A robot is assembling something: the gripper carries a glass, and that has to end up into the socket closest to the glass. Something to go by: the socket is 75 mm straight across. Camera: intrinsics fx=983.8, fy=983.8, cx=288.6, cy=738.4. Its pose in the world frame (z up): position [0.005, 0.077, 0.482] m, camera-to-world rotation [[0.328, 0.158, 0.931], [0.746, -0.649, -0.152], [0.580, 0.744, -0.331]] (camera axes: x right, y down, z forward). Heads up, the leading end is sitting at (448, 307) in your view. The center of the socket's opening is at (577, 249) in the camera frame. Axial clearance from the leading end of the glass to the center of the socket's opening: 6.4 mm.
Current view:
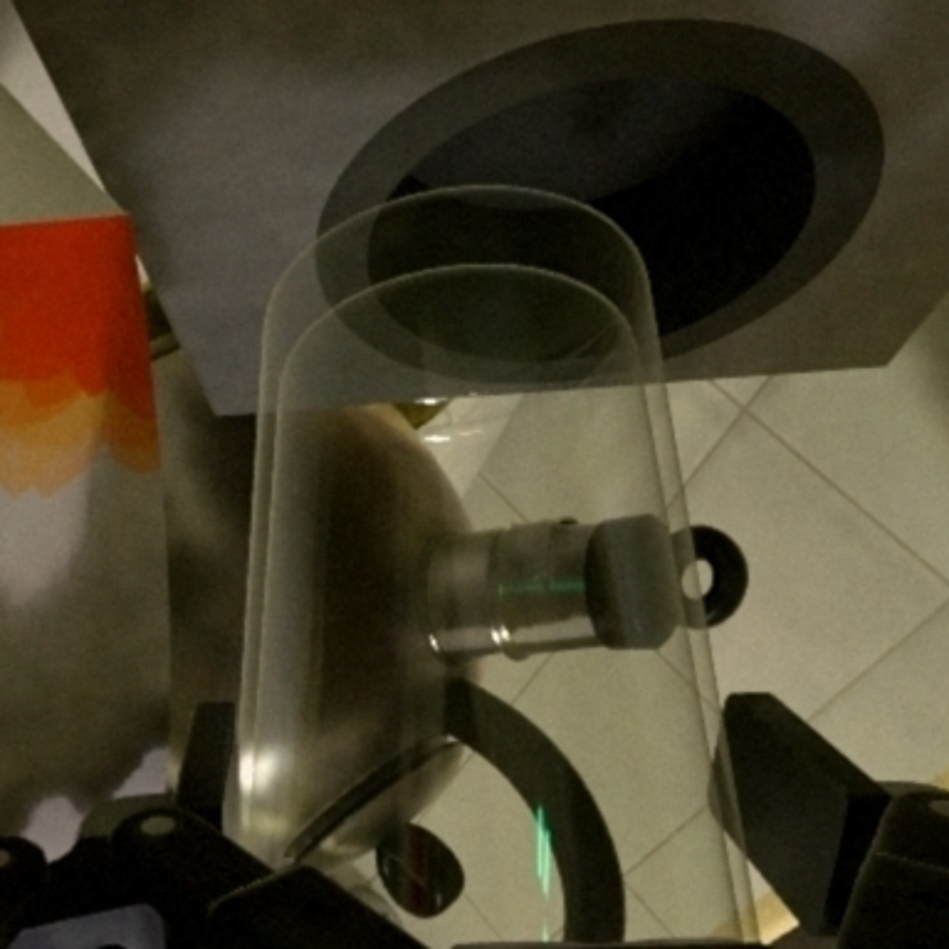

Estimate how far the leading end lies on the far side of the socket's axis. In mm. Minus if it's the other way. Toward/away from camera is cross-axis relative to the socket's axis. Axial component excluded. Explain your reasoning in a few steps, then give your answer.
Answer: Leading end at (448, 307), socket at (577, 249)
Gap along the axis ≈ 6.4 mm
Pushed straight in, it lands at (448, 276)
Its miss has a component of 8.1 px away from the camera
Scale that way ≈ 3.39 px/mm
Offset = 8.1 / 3.39 = 2.4 mm
=> 2.4
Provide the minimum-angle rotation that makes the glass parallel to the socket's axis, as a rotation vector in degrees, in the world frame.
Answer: [2, 0, 0]
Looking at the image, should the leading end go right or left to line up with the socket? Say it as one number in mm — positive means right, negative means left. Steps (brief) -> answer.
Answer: Leading end at (448, 307), socket at (577, 249)
Gap along the axis ≈ 6.4 mm
Pushed straight in, it lands at (448, 276)
Its miss has a component of 131.4 px left
Scale that way ≈ 5.69 px/mm
Offset = 131.4 / 5.69 = 23.1 mm
=> 23.1
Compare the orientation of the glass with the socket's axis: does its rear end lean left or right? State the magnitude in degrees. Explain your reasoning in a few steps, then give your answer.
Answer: Leading end at (448, 307)
50 mm back along its center line: (462, 565)
If it were straight, that would be at (454, 567)
The difference has a component of 8.4 px right
At about 5.75 px/mm, that's 8.4 / 5.75 = 1.5 mm
Its rear end leans asin(1.5 / 50) = 2° that way, so its leading end points left
=> right, 2 degrees
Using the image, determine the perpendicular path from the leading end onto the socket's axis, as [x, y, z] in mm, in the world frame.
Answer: [-0.2, 18.2, 14.5]
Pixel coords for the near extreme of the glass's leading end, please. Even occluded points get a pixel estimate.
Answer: (431, 182)
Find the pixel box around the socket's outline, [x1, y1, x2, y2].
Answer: [366, 78, 815, 361]
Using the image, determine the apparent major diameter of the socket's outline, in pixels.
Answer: 459 px
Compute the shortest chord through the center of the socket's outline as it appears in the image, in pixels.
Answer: 267 px
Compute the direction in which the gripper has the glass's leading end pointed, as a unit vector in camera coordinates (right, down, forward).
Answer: [-0.02, -0.98, 0.17]
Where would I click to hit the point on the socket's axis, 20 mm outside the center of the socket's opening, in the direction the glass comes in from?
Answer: (582, 353)
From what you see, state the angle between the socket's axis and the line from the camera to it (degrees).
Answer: 56 degrees
